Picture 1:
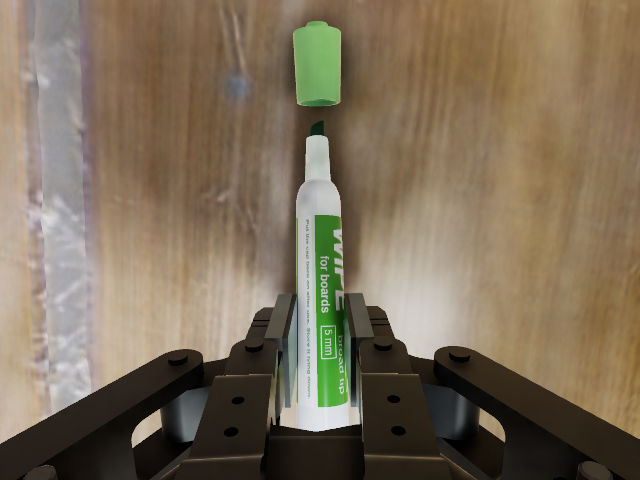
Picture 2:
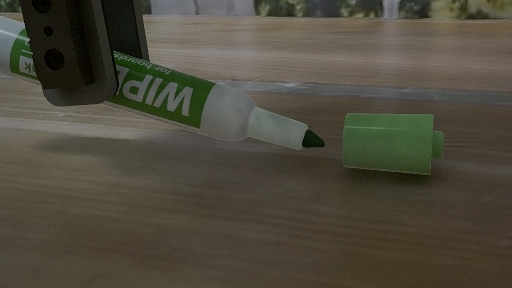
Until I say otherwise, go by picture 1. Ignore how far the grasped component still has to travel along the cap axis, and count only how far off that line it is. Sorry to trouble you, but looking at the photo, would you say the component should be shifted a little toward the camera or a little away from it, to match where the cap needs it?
toward
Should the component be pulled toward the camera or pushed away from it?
pulled
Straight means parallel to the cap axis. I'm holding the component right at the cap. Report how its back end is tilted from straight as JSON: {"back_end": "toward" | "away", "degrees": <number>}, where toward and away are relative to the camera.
{"back_end": "toward", "degrees": 14}
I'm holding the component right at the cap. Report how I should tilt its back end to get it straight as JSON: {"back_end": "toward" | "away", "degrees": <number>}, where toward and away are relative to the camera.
{"back_end": "away", "degrees": 14}
